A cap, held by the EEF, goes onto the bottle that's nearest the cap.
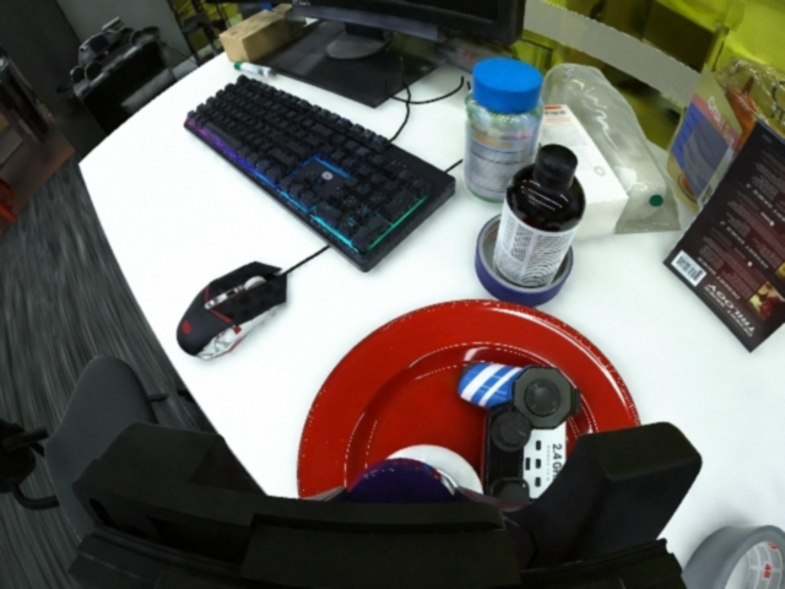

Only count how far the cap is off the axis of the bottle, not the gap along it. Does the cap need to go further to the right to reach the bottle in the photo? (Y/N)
Y
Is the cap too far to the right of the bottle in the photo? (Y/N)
N
